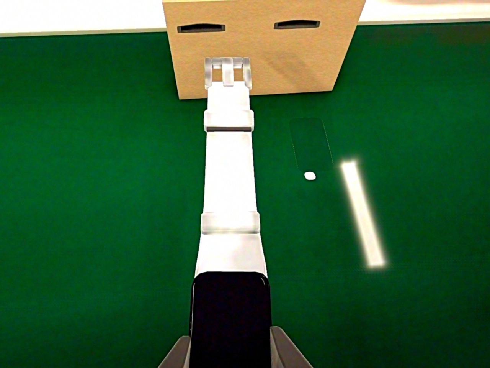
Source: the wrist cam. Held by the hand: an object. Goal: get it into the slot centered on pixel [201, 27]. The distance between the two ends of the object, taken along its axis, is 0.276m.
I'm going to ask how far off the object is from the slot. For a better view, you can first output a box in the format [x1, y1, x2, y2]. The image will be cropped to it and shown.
[100, 0, 390, 290]
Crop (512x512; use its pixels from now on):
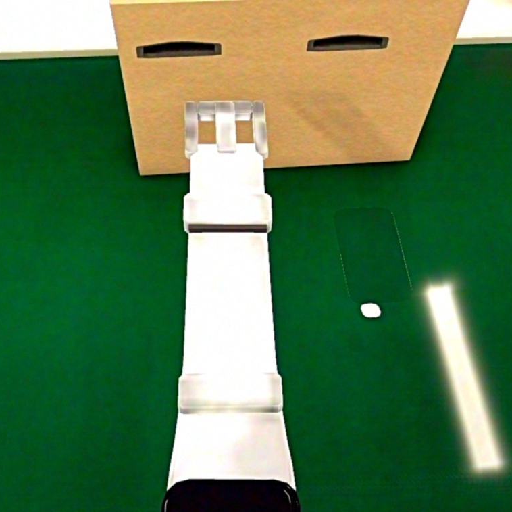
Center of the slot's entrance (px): (179, 49)
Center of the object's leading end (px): (225, 102)
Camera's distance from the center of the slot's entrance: 21.2 cm
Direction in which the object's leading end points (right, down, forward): [-0.02, -0.89, 0.46]
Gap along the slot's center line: 40 mm
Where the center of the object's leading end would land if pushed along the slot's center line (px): (212, 2)

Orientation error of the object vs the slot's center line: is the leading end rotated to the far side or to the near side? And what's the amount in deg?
Far side, 1 degree

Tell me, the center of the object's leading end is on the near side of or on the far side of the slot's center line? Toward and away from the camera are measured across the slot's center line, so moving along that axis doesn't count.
Near side

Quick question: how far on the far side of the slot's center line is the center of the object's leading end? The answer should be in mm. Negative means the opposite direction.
-15

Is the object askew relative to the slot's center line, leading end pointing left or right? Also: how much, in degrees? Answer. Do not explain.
Right, 6 degrees

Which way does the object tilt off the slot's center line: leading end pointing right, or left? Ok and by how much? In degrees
Right, 6 degrees
